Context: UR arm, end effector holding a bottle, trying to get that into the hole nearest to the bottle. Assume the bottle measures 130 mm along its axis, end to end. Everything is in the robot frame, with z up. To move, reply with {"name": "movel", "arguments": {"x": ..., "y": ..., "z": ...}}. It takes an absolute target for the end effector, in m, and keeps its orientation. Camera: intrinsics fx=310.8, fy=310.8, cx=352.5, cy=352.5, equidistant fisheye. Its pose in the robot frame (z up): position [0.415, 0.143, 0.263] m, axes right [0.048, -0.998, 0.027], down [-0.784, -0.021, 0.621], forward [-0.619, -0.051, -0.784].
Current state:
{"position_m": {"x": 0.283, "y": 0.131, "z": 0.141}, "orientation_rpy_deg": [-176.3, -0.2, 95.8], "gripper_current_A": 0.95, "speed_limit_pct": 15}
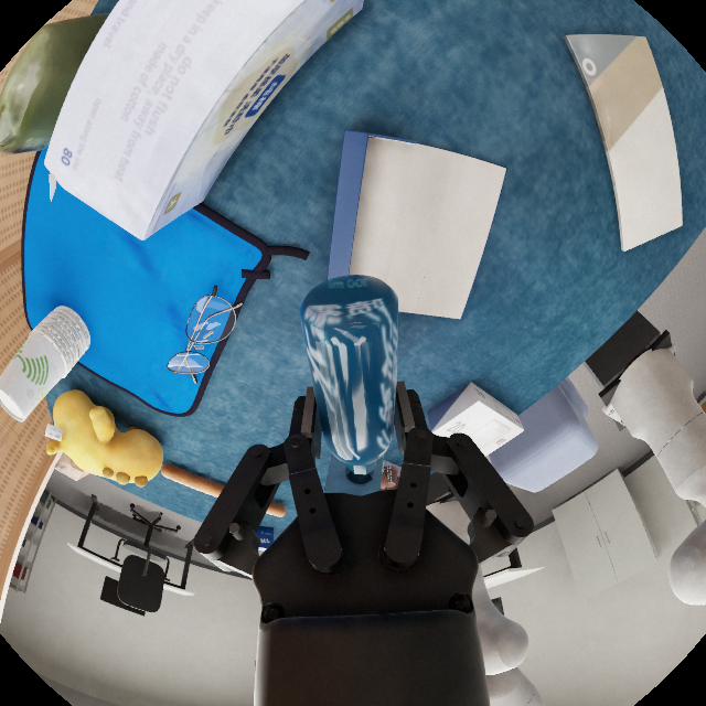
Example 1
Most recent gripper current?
0.95 A

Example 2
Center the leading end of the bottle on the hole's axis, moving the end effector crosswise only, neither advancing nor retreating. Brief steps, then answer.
Now at {"x": 0.283, "y": 0.131, "z": 0.141}
Move by {"x": 0.000, "y": 0.000, "z": -0.003}
x: 0.283 + 0.000 = 0.283
y: 0.131 + 0.000 = 0.131
z: 0.141 - 0.003 = 0.138
Answer: {"name": "movel", "arguments": {"x": 0.283, "y": 0.131, "z": 0.138}}

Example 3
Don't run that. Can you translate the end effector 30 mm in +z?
{"name": "movel", "arguments": {"x": 0.283, "y": 0.131, "z": 0.171}}
